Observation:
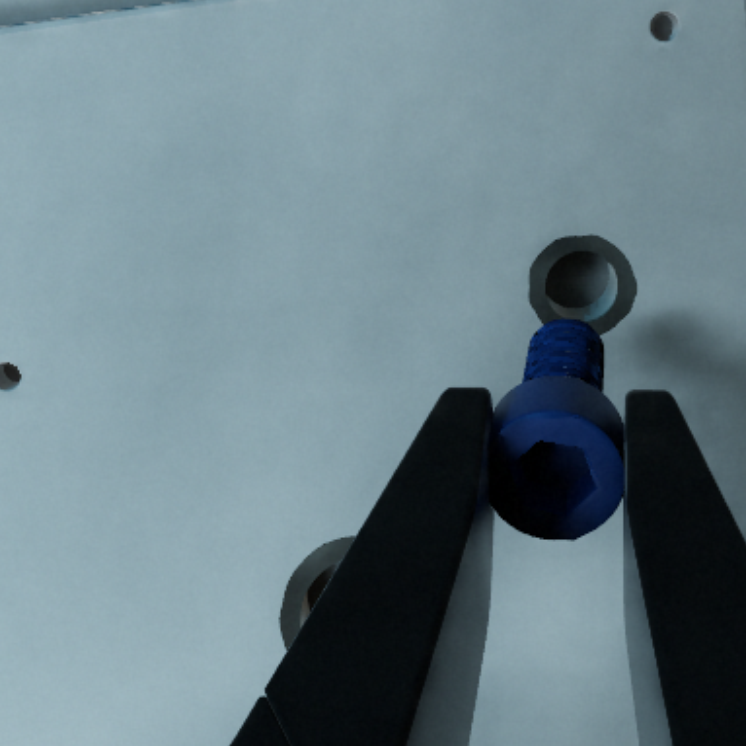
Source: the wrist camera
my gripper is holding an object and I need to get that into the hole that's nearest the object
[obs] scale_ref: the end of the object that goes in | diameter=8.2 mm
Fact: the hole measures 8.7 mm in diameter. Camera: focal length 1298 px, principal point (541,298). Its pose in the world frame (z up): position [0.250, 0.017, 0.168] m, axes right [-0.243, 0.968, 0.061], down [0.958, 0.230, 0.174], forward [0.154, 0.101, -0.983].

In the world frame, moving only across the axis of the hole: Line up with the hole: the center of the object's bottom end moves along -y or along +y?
+y
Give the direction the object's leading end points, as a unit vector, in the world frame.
[-0.20, 0.07, -0.98]
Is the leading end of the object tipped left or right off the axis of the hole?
Right
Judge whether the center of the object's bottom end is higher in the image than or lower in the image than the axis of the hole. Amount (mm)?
4.1 mm lower
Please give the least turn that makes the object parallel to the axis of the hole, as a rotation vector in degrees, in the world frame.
[-4, -11, 0]
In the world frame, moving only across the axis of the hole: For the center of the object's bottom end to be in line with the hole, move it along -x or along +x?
-x
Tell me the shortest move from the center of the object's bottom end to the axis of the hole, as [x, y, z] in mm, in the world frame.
[-4.8, 2.1, 0.0]
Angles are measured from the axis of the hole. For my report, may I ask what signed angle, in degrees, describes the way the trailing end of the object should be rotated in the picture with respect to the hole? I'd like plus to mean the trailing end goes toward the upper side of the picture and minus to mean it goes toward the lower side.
+10°
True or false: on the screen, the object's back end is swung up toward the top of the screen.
False
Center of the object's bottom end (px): (566,352)
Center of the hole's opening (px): (581,287)
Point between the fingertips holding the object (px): (543,422)
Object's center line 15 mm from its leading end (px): (560,411)
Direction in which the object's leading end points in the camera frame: [0.06, -0.34, 0.94]
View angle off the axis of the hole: 11 deg
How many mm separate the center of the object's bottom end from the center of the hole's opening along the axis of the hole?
Can't tell exactly when looking along the axis: probably 5 to 22 mm. A side view would help.
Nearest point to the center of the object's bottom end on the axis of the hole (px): (596,313)
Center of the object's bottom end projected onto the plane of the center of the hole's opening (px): (554,321)
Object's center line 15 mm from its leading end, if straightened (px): (578,385)
